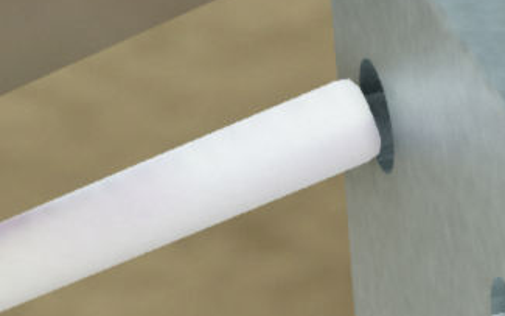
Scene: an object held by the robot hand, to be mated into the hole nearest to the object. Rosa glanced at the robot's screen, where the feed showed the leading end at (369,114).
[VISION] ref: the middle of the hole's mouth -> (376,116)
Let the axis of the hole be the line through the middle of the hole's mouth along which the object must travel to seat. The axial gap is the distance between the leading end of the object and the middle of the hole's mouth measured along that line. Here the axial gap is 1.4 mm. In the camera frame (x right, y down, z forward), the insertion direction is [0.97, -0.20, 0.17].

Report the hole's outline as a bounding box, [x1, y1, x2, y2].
[359, 58, 394, 173]

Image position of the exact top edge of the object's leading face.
(353,75)

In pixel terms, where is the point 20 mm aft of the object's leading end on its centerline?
(234,170)

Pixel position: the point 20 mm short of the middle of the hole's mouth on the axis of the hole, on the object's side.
(236,144)

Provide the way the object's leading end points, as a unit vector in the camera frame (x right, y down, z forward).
[0.92, -0.38, 0.03]

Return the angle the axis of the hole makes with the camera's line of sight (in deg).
78°

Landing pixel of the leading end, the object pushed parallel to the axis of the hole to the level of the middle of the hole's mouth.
(378,112)

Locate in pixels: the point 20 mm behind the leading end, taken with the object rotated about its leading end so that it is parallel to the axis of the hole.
(228,142)

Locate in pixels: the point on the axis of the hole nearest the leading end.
(367,118)

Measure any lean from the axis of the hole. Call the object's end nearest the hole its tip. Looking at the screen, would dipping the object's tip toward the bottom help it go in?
Yes

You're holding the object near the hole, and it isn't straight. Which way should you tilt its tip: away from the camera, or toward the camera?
away

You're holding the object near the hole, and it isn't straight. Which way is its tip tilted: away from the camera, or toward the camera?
toward

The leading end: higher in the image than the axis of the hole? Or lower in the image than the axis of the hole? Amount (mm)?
Higher, 0.5 mm
